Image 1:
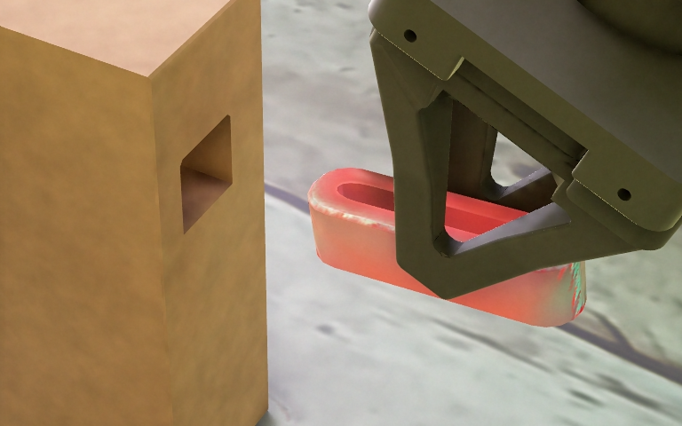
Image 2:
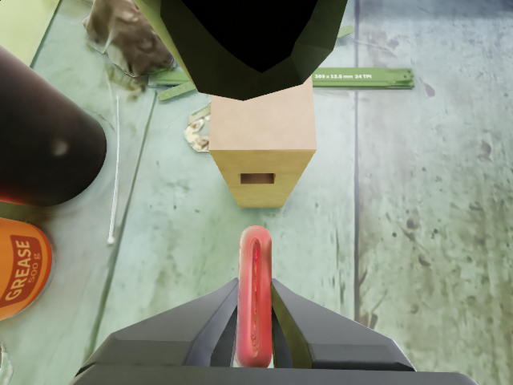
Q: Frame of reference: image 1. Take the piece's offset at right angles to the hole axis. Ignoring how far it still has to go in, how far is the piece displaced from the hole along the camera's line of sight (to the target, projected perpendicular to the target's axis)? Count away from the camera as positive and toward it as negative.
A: -1.2 mm

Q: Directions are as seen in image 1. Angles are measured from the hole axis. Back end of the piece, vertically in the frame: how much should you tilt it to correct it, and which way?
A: 4°, down

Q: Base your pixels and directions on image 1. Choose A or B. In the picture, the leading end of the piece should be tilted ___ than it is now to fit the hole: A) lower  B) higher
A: B

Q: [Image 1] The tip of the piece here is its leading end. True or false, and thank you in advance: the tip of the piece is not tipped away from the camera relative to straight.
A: False

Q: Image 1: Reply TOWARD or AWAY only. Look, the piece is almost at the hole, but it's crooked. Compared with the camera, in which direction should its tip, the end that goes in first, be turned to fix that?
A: TOWARD

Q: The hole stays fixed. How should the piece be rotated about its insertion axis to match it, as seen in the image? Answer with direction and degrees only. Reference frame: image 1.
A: clockwise 3 degrees

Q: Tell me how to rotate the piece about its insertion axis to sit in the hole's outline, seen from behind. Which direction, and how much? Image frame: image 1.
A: Clockwise, 3 degrees

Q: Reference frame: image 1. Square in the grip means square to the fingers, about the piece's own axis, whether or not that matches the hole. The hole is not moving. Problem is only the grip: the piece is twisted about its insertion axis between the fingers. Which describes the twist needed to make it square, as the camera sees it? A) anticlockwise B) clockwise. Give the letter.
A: B

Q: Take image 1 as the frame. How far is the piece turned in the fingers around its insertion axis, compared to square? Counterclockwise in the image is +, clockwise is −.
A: 4°

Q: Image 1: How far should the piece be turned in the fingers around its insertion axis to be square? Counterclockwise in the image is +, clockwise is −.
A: -4°

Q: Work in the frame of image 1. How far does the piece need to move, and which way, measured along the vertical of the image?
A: 1.1 mm toward the bottom

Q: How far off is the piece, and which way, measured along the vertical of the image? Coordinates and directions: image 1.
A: 1.1 mm toward the top

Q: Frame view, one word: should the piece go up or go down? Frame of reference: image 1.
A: down
